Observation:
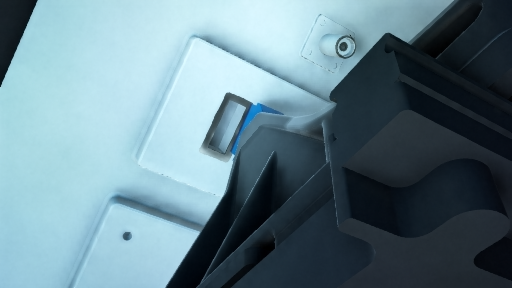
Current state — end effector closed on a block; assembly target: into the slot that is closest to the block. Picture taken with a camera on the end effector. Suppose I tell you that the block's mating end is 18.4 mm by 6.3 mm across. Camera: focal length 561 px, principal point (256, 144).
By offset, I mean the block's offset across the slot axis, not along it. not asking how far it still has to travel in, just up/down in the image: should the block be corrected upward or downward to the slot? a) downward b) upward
a

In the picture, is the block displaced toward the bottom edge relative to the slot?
No

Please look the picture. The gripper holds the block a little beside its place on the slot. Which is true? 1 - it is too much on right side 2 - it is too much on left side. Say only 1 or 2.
1

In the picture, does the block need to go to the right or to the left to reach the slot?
It needs to go to the left.

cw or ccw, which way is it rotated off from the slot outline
ccw

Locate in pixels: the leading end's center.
(248, 130)

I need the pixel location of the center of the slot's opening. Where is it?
(227, 127)

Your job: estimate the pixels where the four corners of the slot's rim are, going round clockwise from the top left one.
(229, 99), (247, 107), (224, 155), (207, 147)

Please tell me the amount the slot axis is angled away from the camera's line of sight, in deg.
19.1 degrees

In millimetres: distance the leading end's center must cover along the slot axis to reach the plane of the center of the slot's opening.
12.0 mm

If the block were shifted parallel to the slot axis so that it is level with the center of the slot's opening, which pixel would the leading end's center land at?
(238, 123)
